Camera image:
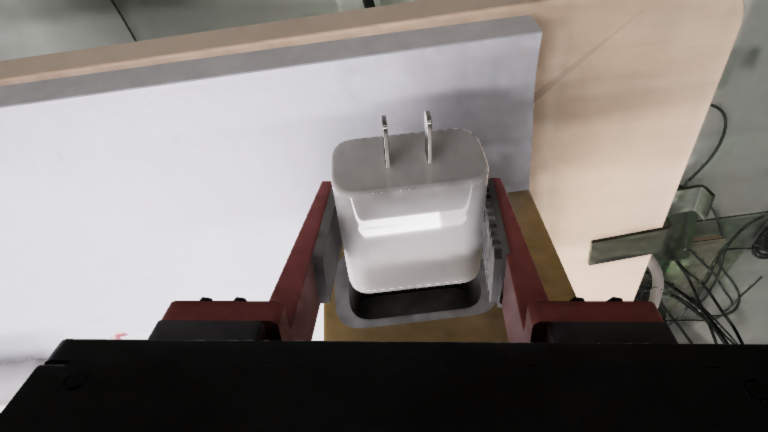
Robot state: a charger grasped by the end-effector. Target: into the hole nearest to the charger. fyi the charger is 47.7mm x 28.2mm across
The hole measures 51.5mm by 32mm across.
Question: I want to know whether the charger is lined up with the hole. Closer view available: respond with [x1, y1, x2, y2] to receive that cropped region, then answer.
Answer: [240, 10, 620, 390]
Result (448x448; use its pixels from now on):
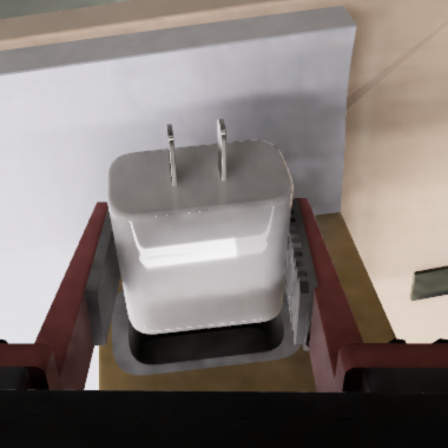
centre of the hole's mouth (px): x=203, y=319
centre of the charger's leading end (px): x=203, y=297
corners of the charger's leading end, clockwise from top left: x=128, y=274, x=267, y=258, x=285, y=322, x=131, y=339
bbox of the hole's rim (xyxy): [127, 278, 283, 364]
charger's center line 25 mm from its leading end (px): x=200, y=240
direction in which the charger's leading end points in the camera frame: [0.07, 0.72, 0.69]
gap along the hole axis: 15 mm
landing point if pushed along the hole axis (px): x=204, y=327
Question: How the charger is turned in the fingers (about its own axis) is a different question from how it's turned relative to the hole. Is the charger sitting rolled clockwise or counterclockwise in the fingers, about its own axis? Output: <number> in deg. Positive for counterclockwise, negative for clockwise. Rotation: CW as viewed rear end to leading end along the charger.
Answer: 8
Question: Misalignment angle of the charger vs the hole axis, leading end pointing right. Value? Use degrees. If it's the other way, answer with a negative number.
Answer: -1
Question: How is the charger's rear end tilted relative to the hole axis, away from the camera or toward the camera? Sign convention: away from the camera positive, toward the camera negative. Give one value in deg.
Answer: 0
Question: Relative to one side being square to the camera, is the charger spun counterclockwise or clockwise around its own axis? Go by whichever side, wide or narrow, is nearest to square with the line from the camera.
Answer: counterclockwise
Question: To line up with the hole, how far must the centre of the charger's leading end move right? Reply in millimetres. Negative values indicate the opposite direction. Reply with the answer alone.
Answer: 0
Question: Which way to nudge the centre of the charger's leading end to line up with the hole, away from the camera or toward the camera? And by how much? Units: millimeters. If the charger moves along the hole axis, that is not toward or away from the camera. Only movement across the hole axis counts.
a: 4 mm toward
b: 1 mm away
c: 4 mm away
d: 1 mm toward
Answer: c
